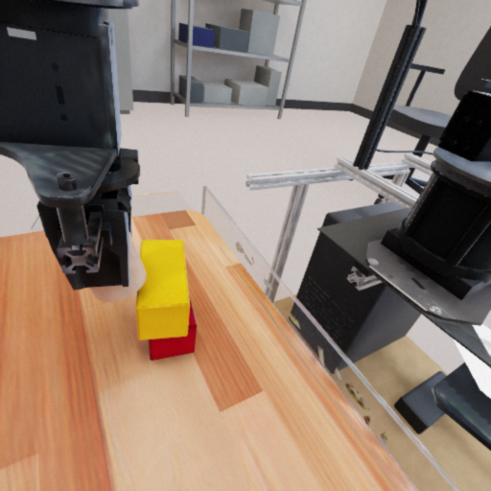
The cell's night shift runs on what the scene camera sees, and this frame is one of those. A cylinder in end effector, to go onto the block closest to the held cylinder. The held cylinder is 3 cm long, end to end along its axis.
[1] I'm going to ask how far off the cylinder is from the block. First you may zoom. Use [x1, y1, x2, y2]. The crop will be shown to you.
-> [0, 160, 300, 460]
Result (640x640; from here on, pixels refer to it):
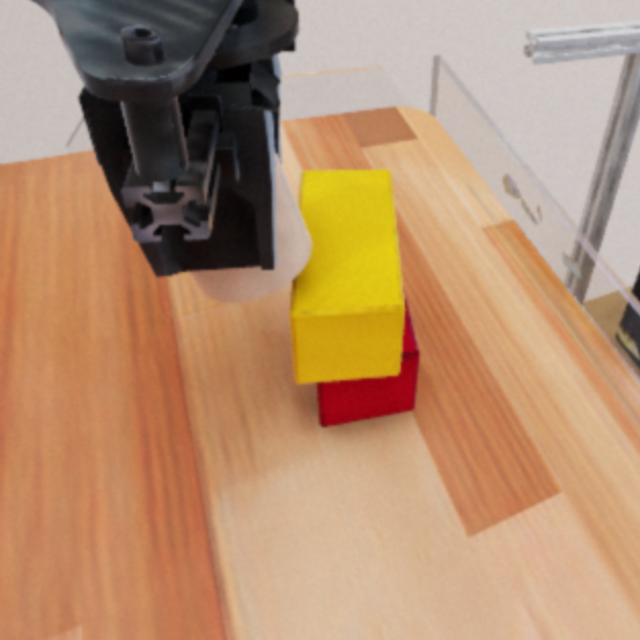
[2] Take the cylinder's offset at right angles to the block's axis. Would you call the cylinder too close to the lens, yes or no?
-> Yes
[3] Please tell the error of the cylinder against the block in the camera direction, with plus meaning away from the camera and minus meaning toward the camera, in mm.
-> -13 mm
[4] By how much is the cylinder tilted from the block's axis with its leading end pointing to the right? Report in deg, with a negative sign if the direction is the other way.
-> +14
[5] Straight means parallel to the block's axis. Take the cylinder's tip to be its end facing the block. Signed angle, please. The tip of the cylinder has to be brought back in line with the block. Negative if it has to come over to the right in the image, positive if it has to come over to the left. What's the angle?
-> 14°
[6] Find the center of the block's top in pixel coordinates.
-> (347, 229)
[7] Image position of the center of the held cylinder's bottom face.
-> (255, 259)
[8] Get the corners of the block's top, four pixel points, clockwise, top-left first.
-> (300, 167), (391, 167), (406, 306), (288, 313)
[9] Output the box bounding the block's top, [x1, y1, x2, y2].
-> [288, 167, 406, 313]
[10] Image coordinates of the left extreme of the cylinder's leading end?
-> (196, 274)
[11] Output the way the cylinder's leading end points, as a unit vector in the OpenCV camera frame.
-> [0.07, 0.77, 0.64]
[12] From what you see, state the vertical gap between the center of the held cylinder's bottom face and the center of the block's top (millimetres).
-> 4
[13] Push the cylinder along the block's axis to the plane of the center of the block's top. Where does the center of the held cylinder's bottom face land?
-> (256, 271)
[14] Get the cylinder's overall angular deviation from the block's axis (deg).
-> 14
